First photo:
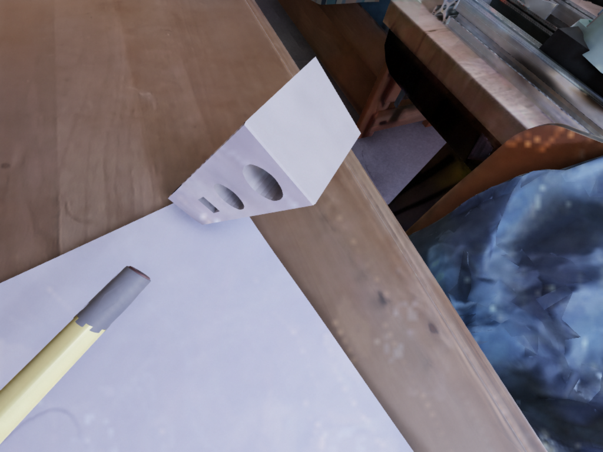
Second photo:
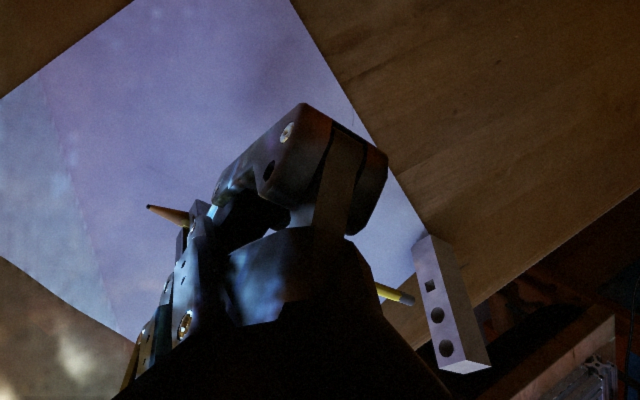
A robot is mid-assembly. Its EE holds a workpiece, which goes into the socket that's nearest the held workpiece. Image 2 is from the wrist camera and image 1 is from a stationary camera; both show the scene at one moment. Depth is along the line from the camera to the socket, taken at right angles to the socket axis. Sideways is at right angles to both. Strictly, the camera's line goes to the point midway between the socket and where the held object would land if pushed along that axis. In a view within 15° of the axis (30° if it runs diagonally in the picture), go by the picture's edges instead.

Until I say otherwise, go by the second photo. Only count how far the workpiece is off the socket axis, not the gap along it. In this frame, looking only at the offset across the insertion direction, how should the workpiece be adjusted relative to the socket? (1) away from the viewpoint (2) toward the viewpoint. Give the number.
1

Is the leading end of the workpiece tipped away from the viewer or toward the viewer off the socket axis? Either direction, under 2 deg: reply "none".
none
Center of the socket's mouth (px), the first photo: [229, 197]
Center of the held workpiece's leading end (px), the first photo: [140, 272]
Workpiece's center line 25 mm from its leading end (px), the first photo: [49, 366]
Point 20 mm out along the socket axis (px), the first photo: [186, 244]
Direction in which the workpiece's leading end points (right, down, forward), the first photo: [0.50, -0.75, 0.44]
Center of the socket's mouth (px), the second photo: [437, 315]
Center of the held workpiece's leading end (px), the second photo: [411, 300]
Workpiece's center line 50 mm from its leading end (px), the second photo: [358, 281]
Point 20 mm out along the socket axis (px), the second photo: [419, 309]
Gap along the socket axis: 32 mm
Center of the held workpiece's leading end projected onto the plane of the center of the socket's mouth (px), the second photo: [441, 311]
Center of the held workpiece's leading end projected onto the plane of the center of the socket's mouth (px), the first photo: [218, 189]
